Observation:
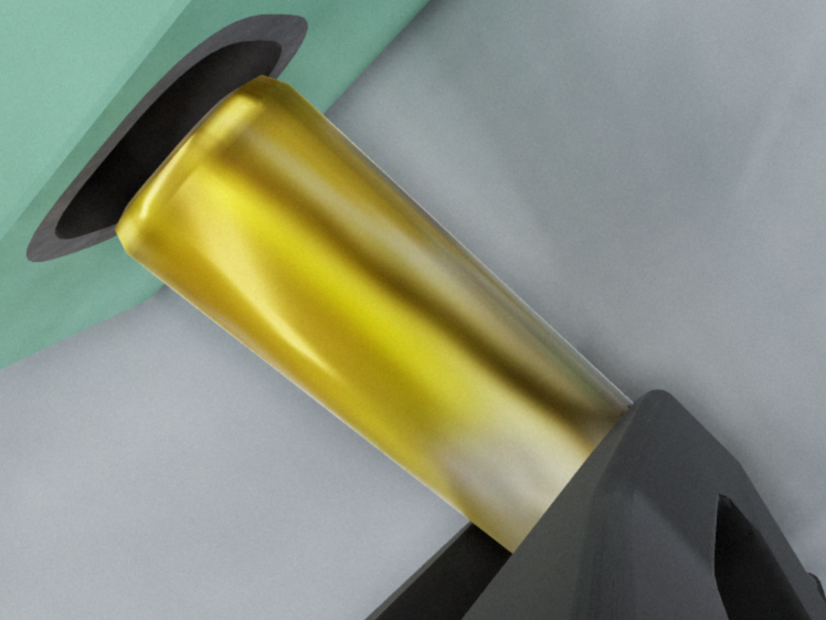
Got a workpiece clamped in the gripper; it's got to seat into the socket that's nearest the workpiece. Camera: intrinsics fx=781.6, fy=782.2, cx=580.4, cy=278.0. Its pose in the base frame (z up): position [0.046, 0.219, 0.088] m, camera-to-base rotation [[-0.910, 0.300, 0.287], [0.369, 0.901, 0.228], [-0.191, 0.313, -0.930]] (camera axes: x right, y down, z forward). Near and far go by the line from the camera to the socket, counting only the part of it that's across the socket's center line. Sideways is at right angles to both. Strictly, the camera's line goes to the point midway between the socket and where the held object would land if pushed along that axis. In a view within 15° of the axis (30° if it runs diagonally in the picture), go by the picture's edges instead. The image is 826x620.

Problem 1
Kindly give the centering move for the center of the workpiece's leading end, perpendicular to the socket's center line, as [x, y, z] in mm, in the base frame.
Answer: [0.2, 0.1, 0.3]
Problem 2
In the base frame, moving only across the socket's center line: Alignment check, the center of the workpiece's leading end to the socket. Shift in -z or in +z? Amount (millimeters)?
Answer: 0.3 mm +z
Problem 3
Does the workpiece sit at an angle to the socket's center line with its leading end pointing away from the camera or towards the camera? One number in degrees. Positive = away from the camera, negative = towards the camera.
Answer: -10.4
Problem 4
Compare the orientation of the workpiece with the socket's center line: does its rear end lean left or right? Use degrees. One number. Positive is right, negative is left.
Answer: 7.1
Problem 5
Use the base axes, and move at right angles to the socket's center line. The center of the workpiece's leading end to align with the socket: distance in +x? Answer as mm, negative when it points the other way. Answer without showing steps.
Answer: 0.2
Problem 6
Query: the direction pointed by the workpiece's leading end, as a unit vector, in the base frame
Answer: [0.33, -0.92, 0.22]
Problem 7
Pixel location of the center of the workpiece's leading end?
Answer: (183, 149)
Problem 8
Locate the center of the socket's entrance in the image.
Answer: (170, 142)
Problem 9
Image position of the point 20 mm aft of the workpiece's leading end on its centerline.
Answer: (362, 301)
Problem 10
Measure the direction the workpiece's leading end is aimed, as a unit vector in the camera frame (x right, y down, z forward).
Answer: [-0.68, -0.66, -0.32]
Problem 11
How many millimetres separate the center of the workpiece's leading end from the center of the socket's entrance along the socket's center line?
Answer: 1.1 mm
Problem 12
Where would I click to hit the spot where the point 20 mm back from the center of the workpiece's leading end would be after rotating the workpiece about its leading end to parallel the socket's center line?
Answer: (344, 321)
